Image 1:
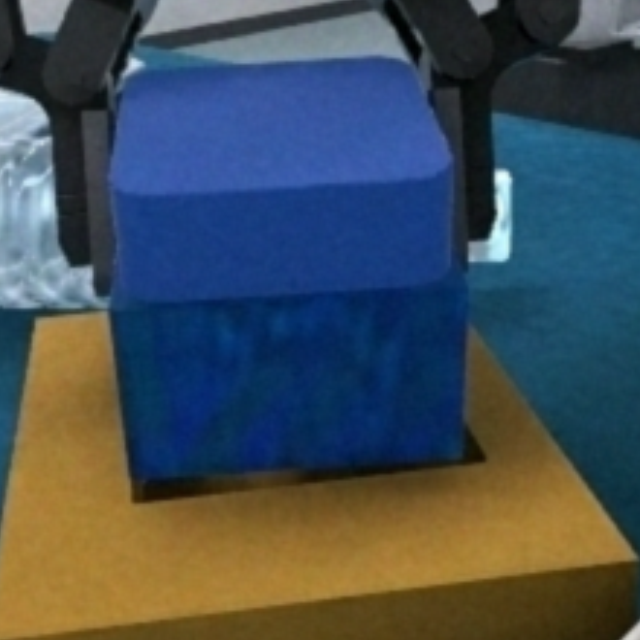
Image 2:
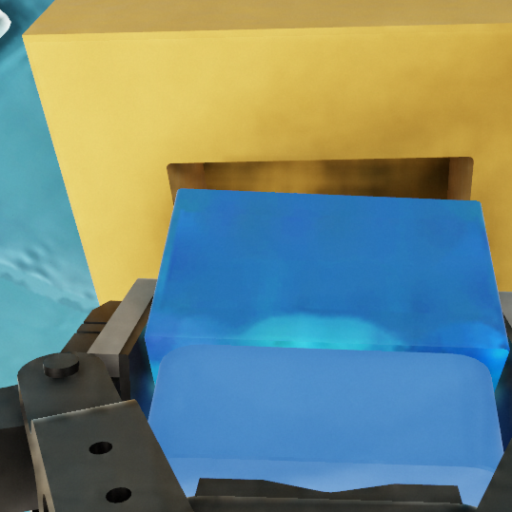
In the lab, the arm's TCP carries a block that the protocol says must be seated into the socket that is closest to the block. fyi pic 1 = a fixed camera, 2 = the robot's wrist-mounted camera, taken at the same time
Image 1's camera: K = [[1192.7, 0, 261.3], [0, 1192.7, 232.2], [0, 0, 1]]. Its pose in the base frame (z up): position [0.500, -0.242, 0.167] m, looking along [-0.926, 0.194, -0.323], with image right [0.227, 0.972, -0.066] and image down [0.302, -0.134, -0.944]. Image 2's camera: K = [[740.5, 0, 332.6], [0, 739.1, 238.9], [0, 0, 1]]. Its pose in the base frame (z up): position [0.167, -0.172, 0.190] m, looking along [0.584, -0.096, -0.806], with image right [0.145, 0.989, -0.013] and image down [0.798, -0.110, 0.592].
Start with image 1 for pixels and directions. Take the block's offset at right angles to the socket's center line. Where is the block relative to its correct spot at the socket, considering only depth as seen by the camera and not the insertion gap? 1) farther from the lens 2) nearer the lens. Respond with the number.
1
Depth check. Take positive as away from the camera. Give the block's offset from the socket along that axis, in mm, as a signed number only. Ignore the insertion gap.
+1.0
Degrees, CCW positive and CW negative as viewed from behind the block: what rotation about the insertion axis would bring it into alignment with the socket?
5°
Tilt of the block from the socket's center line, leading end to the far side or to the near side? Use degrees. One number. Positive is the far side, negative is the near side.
9
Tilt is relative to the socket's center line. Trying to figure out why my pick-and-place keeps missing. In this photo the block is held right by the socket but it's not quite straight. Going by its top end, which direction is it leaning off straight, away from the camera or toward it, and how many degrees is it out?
Toward the camera, 9°
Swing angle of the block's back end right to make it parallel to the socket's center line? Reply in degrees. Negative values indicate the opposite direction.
-1
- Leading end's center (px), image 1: x=286, y=371
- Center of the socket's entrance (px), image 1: x=288, y=401
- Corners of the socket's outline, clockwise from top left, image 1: x=128, y=353, x=407, y=323, x=489, y=462, x=131, y=504
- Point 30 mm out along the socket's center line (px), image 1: x=279, y=268
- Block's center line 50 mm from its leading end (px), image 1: x=275, y=155
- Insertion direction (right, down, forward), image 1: [0.07, 0.94, 0.32]
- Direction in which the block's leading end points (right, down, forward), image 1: [0.05, 0.88, 0.48]
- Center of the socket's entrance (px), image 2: x=325, y=279
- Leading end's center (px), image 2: x=324, y=293
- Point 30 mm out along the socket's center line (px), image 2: x=322, y=371
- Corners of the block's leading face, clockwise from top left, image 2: x=176, y=187, x=483, y=201, x=437, y=374, x=201, y=365
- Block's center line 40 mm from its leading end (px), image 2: x=320, y=450
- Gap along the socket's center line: 6.4 mm
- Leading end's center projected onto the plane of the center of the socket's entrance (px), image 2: x=325, y=276
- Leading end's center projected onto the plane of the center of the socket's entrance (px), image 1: x=288, y=399
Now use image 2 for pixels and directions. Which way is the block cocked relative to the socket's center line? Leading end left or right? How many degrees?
0 degrees
